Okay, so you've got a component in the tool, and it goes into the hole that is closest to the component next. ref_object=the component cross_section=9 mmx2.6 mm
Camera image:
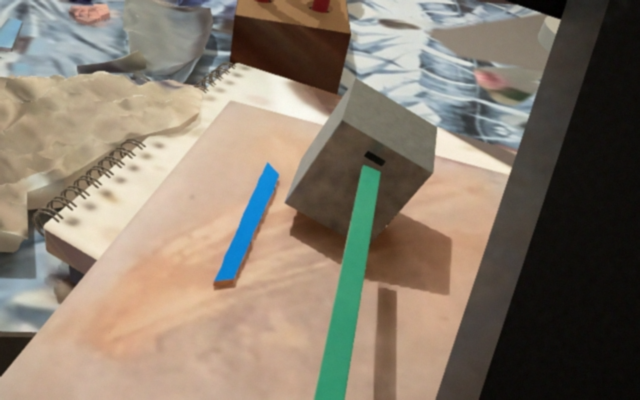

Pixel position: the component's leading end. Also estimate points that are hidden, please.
[371, 170]
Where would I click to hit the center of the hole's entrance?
[374, 158]
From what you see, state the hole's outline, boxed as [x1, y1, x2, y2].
[363, 150, 386, 166]
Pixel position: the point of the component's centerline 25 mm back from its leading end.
[367, 192]
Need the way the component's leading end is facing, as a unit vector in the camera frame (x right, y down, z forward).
[0.14, -0.43, 0.89]
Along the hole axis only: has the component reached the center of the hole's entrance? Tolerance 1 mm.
no
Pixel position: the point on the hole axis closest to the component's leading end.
[373, 166]
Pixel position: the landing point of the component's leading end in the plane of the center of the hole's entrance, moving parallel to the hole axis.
[372, 162]
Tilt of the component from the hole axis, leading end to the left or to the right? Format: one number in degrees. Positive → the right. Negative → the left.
-1
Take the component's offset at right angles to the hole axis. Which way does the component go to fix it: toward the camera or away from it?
Toward the camera, 2 mm.
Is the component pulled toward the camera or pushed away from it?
pushed
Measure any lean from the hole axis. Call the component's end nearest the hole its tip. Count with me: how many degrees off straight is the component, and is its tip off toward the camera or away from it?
12 degrees, away from the camera.
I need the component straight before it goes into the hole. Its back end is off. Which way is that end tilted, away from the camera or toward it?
Toward the camera.
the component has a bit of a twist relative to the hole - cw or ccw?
ccw
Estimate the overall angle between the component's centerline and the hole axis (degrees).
12
